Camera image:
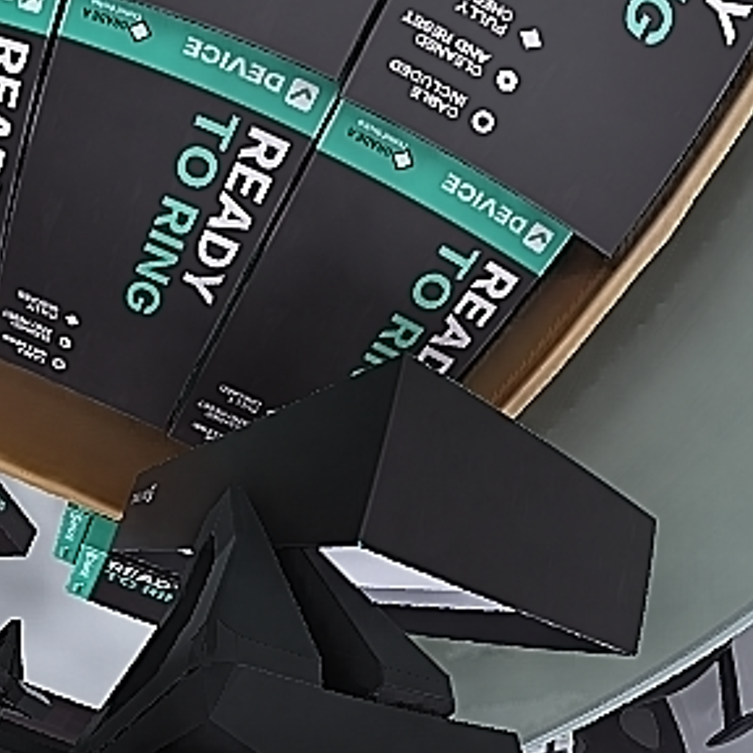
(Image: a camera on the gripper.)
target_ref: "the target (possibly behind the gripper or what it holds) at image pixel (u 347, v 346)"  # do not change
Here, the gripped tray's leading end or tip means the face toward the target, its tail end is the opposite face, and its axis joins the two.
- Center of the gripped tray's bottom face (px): (339, 493)
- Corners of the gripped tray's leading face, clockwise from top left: (138, 472), (405, 348), (658, 518), (313, 546)
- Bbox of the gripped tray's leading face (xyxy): [138, 348, 658, 546]
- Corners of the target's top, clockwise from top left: (345, 87), (578, 228), (338, 512), (164, 438)
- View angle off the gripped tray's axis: 74°
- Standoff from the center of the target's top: 80.4 mm
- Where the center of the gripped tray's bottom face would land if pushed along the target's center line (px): (346, 358)

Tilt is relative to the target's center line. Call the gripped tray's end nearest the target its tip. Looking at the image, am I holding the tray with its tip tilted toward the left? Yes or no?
No

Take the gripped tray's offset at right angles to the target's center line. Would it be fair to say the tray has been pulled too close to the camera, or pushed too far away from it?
pushed

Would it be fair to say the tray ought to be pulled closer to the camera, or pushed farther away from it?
pulled

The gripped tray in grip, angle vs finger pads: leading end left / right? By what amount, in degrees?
0°

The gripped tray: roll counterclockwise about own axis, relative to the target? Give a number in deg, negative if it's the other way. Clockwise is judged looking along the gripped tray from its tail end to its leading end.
-8

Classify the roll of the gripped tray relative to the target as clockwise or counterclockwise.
Clockwise

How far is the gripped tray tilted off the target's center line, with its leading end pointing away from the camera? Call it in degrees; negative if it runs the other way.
-26

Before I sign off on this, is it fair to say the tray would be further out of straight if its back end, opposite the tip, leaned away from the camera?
Yes

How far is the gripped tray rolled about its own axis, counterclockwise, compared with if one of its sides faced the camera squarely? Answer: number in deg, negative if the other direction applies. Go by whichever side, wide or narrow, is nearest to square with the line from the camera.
-30
